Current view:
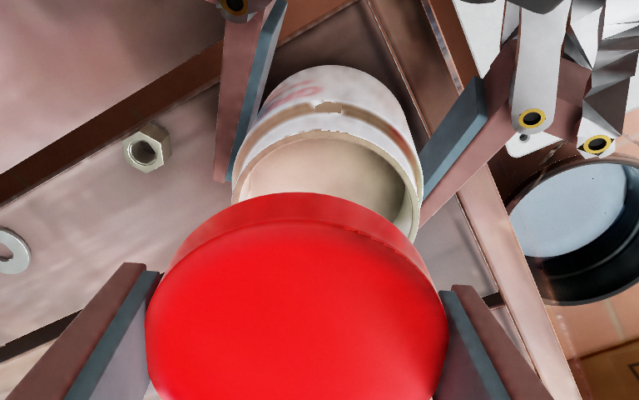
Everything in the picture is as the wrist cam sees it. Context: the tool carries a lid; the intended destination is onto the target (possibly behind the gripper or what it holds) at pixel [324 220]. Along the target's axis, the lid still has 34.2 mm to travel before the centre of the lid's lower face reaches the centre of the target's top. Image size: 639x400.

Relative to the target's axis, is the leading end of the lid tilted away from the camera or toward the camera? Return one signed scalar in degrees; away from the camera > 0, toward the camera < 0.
+6
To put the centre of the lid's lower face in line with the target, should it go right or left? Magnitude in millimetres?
right, 3.6 mm
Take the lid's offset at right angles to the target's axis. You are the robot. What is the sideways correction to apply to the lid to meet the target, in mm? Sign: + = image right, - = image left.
+3.6 mm
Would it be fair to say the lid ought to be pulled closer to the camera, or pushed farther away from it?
pulled
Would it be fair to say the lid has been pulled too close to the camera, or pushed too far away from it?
pushed
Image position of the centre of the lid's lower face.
(298, 315)
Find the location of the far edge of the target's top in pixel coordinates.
(315, 292)
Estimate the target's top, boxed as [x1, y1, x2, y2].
[230, 130, 420, 293]
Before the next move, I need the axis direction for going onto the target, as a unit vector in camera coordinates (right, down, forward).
[0.05, -0.49, 0.87]
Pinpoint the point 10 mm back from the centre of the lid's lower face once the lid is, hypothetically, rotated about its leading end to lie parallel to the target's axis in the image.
(293, 352)
